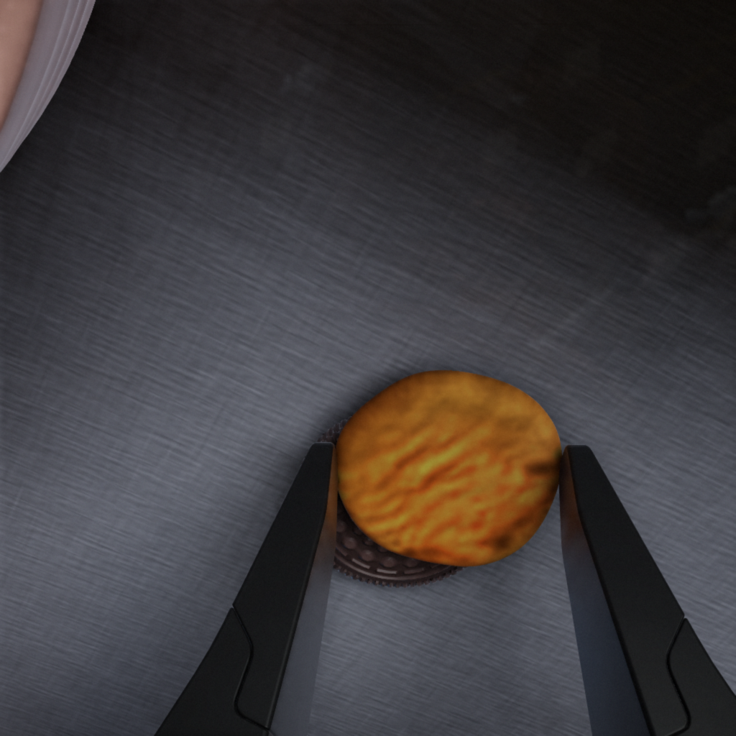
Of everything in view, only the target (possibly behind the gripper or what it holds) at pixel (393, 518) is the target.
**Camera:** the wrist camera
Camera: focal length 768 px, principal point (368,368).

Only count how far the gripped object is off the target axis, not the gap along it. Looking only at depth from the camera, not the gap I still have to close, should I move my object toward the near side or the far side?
Toward the far side.
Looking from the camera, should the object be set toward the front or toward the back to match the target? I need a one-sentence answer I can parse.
It should be set toward the back.
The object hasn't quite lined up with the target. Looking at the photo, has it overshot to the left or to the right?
It has overshot to the right.
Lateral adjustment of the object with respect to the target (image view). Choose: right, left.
Left
